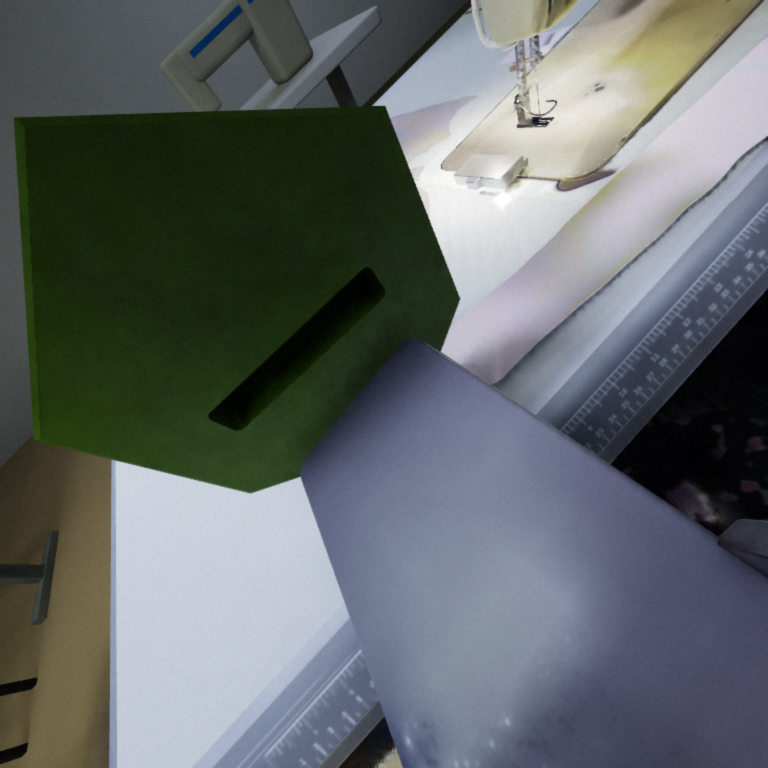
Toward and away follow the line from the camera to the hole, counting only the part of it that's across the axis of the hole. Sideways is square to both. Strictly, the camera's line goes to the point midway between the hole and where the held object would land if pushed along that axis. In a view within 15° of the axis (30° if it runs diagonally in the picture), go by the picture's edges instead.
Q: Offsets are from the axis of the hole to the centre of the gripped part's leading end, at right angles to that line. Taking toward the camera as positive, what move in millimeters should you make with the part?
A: 34.6 mm

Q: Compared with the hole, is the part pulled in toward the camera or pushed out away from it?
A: Pushed out

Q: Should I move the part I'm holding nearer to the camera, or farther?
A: I should move it nearer.

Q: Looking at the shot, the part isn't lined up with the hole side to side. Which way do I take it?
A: Left

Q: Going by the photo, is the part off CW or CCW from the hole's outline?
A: It's off 7.8° CCW.

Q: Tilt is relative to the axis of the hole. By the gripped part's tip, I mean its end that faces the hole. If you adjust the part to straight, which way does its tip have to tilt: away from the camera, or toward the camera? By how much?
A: Toward the camera, 8.5 degrees

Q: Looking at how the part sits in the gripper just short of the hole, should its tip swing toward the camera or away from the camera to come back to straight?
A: Its tip should swing 8.5° toward the camera.

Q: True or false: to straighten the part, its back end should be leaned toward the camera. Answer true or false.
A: false
